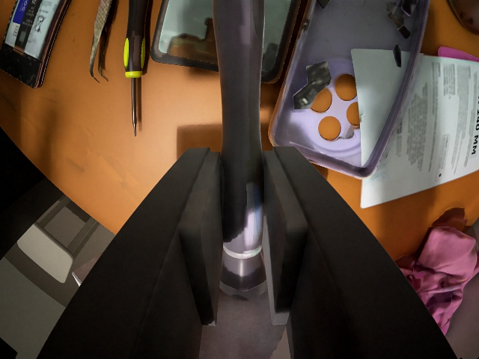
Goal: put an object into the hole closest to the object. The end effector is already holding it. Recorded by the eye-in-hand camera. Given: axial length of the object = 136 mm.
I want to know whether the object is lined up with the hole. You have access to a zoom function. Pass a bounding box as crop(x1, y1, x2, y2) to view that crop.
crop(110, 90, 370, 350)
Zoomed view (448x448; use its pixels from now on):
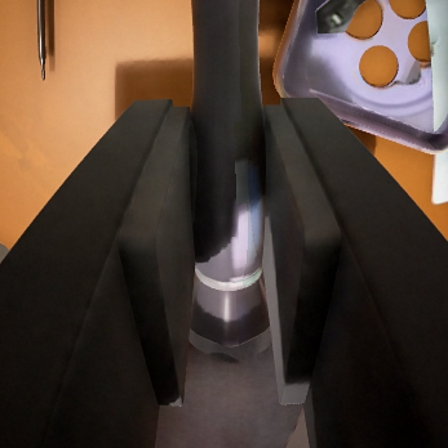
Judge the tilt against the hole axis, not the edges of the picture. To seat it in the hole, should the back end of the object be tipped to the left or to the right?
right
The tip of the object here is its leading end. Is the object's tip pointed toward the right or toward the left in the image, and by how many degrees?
Toward the right, 8°
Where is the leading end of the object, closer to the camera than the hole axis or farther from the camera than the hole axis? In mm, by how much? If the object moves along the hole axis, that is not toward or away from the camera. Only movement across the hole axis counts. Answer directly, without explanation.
Closer, 0.5 mm
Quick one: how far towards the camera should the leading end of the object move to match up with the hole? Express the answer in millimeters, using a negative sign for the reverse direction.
-0.5
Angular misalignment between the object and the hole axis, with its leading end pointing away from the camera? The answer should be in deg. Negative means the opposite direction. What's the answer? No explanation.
-1
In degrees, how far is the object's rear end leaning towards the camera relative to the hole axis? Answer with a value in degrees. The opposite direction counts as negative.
-1
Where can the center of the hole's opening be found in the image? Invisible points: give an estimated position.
[229, 326]
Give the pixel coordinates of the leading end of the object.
[229, 318]
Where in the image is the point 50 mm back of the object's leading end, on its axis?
[226, 85]
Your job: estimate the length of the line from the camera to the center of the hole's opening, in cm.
8.8 cm
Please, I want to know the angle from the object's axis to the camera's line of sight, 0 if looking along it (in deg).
41°
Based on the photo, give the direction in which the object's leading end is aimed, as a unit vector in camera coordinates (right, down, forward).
[0.02, 0.91, 0.41]
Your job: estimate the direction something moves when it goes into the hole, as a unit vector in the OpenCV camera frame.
[-0.11, 0.89, 0.45]
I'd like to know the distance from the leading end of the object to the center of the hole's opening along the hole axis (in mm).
3.5 mm
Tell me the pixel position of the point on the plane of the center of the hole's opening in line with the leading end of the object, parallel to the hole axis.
[227, 327]
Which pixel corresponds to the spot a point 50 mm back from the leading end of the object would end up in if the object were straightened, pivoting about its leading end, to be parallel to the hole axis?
[269, 91]
